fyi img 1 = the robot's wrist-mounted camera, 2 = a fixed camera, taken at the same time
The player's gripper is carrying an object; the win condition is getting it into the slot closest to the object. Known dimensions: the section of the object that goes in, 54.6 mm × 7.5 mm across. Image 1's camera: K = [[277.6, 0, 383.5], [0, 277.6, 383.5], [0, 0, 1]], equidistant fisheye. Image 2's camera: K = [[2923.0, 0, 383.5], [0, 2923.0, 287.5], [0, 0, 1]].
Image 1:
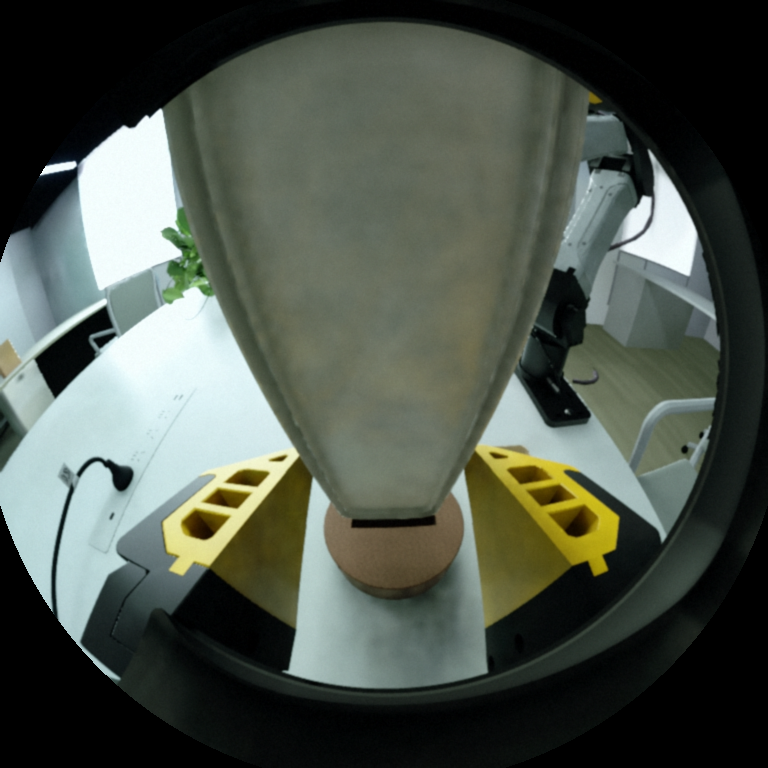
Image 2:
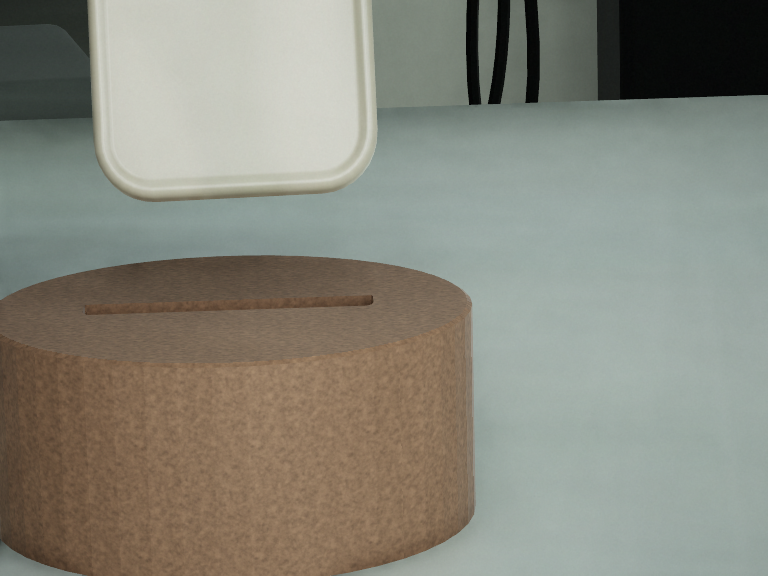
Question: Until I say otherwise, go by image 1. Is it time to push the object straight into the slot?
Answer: No. Tilt the object's upper end 14° to the far side, pivoting on its bottom. Move the object 0.003 m right and 0.004 m to the far side. Then guide it straight in.
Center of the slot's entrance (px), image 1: (393,521)
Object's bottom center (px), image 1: (389,513)
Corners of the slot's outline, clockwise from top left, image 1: (351,516), (435,513), (436,525), (350,528)
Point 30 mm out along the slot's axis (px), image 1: (393,499)
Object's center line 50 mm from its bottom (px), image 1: (388,487)
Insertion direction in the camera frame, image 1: [0.04, 0.81, 0.59]
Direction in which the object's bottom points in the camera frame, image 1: [0.02, 0.64, 0.76]
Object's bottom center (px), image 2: (237,197)
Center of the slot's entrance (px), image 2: (228,305)
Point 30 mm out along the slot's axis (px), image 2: (223,151)
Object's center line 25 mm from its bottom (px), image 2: (232,67)
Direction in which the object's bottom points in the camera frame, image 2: [0.05, 1.00, -0.02]
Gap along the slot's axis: 0.020 m
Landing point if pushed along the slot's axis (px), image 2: (241,300)
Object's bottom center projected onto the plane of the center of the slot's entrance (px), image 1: (390,527)
